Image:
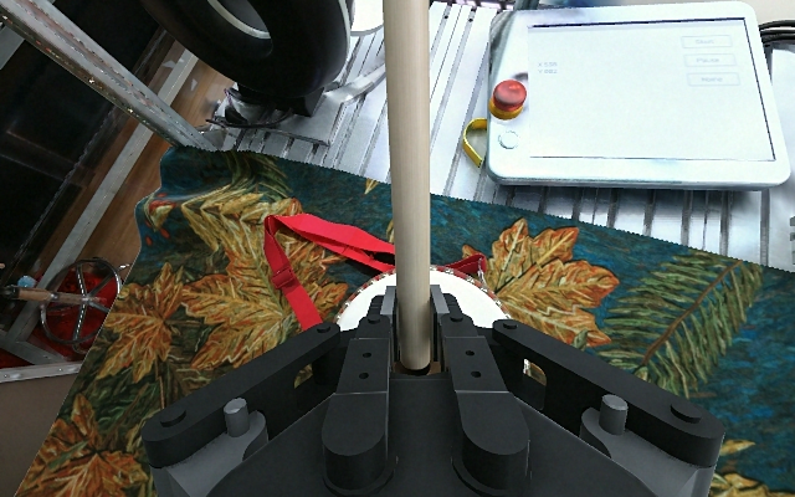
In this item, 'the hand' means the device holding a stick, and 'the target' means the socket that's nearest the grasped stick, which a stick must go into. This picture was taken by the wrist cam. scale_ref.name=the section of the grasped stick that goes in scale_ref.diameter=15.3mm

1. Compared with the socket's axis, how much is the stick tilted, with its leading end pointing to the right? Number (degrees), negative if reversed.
-6
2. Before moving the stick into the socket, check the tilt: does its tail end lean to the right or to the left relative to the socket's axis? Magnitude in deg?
6 degrees right
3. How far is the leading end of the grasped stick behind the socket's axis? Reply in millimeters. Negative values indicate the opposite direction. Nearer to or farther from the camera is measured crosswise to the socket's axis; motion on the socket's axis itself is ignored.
2.1
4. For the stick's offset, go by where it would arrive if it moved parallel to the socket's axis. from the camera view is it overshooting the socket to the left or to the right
to the right
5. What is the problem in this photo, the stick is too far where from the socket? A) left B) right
B
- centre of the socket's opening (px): (412, 367)
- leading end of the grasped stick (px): (415, 360)
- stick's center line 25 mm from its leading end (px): (414, 317)
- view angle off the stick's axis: 51 degrees
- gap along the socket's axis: 2.0 mm
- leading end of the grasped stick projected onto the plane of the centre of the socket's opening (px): (415, 364)
